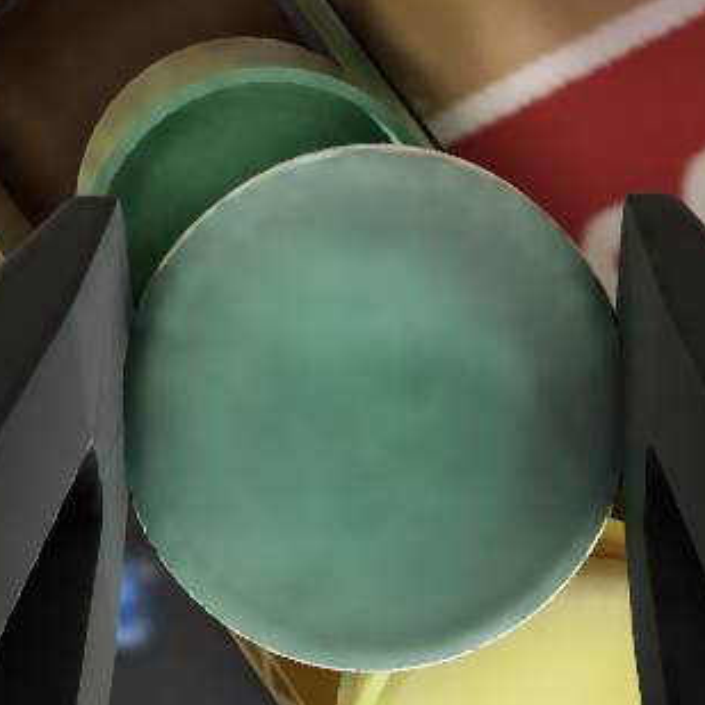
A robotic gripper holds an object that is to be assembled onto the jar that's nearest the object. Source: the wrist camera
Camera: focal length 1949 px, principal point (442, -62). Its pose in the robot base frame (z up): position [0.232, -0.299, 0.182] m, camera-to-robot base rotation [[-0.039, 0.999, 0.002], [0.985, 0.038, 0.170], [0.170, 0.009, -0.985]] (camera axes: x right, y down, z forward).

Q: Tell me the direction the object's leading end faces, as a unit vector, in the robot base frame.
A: [0.08, 0.14, -0.99]
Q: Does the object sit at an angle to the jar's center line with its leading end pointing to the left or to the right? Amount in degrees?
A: 8° right
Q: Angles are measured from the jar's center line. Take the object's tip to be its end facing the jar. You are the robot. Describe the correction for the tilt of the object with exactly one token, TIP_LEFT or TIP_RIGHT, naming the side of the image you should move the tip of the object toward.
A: TIP_LEFT
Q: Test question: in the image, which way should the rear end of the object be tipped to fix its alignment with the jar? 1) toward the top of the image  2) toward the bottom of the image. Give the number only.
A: 2
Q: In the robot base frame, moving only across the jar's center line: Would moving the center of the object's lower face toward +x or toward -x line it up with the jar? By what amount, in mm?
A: 7 mm -x
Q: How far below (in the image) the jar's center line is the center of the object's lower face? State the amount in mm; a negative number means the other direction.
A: 7
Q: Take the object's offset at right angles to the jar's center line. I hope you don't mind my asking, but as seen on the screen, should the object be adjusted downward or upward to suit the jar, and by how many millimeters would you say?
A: Upward, 7 mm
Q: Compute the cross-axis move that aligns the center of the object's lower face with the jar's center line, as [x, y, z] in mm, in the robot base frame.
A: [-6.8, -6.3, 0.0]
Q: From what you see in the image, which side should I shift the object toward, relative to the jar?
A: The left
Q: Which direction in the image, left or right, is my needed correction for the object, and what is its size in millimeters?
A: Left, 6 mm
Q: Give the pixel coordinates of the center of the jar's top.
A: (268, 254)
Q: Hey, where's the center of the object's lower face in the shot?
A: (375, 386)
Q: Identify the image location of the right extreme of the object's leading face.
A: (617, 381)
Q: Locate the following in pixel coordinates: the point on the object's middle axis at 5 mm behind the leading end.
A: (375, 399)
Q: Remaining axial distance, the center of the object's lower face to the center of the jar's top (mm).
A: Unclear when looking along the axis: about 0 to 15 mm. A side view would help.
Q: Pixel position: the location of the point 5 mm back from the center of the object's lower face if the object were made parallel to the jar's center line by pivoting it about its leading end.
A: (387, 405)
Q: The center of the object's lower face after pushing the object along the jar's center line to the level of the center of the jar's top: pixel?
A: (358, 356)
